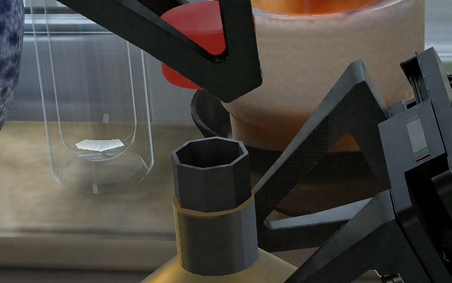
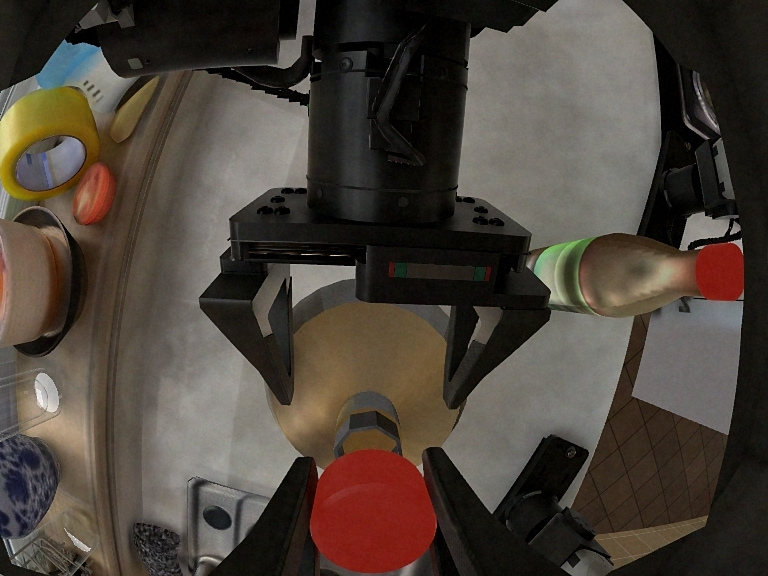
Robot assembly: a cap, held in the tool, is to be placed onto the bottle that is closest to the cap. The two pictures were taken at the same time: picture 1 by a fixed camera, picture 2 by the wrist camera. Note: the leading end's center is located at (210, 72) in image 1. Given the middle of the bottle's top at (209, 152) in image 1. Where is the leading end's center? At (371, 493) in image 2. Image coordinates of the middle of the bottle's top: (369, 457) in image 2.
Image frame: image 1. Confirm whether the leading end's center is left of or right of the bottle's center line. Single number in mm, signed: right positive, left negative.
3
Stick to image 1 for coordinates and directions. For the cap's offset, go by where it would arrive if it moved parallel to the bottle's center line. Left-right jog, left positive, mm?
3 mm
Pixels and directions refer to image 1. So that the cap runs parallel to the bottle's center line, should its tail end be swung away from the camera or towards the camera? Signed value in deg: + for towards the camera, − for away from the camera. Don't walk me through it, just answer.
-1
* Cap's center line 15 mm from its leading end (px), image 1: (206, 30)
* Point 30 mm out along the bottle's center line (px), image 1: (202, 70)
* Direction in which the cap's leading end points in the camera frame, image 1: [0.08, 0.90, 0.42]
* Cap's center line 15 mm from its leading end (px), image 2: (373, 522)
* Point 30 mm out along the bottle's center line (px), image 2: (370, 501)
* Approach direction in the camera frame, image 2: [-0.05, -0.01, 1.00]
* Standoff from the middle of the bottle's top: 29 mm
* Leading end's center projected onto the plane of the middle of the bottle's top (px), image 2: (369, 451)
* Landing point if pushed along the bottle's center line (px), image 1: (217, 152)
